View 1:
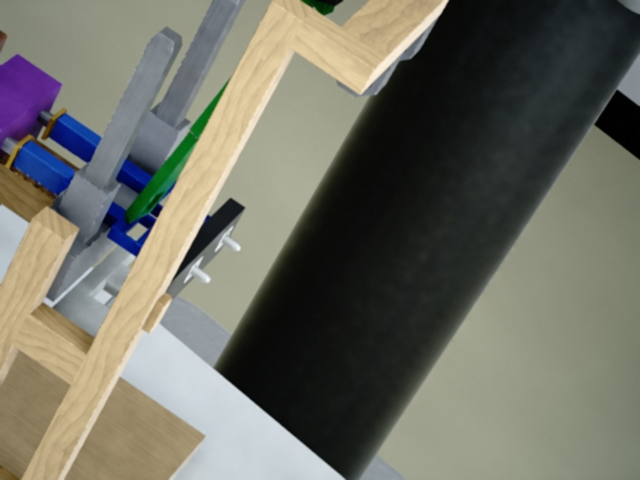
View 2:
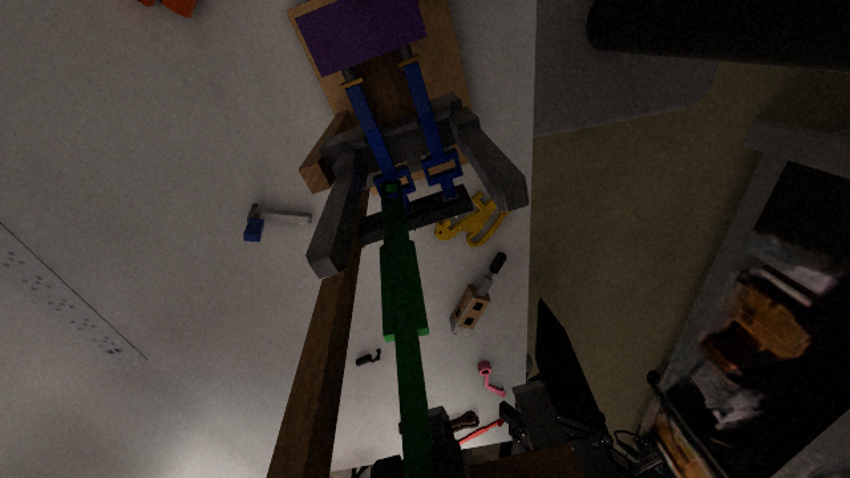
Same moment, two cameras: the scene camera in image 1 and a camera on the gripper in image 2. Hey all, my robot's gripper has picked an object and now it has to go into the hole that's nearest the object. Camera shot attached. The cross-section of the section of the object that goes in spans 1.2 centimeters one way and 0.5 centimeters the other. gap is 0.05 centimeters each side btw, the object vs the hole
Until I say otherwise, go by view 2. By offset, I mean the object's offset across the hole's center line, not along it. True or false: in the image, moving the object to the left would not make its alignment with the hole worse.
False

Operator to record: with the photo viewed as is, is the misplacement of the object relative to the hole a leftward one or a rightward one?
Leftward

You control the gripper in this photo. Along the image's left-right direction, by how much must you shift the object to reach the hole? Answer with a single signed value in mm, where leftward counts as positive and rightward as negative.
-2 mm

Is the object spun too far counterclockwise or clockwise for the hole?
Clockwise

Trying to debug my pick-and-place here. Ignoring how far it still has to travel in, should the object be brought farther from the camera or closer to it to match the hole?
Farther

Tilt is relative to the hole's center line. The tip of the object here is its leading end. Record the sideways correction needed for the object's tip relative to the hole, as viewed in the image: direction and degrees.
Right, 3°

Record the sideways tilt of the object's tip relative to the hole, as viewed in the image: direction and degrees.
Left, 3°

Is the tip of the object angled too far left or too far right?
Too far left

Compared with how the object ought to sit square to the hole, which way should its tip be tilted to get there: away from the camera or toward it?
Away from the camera

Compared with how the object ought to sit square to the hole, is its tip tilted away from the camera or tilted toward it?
Toward it
